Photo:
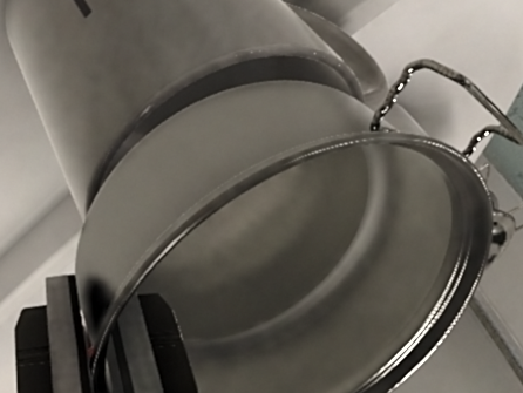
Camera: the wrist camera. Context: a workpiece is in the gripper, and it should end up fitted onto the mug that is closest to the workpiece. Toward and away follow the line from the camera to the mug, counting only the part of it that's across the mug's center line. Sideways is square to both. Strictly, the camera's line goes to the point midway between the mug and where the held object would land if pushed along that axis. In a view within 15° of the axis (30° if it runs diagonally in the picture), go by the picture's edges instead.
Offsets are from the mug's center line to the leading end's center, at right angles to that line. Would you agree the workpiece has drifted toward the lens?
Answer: No
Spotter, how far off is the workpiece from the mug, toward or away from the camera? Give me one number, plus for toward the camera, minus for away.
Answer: -5.4 mm
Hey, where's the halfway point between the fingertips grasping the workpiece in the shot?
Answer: (86, 306)
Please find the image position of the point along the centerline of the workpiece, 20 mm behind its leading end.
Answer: (278, 285)
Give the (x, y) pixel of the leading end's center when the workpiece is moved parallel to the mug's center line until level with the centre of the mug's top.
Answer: (223, 202)
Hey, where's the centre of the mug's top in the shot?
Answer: (236, 179)
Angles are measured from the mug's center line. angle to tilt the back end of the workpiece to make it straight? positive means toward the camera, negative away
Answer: -12°
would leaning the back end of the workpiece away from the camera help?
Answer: yes
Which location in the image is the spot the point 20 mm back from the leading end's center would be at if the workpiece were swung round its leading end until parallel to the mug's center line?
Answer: (279, 294)
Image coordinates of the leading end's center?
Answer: (242, 233)
